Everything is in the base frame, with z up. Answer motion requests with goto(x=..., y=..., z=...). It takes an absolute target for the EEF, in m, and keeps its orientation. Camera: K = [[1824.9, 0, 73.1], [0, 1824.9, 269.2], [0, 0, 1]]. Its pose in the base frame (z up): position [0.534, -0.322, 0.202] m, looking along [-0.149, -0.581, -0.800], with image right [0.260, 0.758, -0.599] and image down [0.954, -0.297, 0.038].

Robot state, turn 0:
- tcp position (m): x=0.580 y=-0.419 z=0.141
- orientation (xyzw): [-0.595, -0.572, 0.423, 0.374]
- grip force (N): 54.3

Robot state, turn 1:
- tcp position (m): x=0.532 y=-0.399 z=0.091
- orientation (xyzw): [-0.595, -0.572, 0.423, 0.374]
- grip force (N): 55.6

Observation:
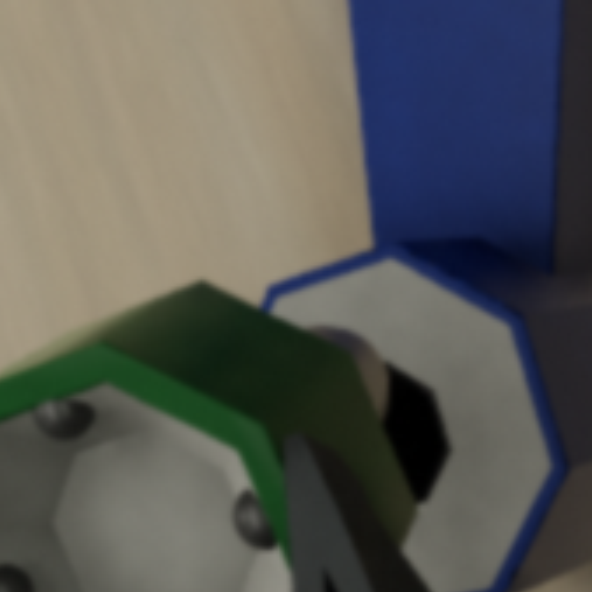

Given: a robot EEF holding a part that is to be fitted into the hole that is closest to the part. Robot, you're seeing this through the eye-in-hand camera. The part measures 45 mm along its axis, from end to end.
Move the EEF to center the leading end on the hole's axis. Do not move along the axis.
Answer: goto(x=0.538, y=-0.406, z=0.091)

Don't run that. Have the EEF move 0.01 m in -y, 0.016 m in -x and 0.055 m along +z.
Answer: goto(x=0.516, y=-0.409, z=0.146)
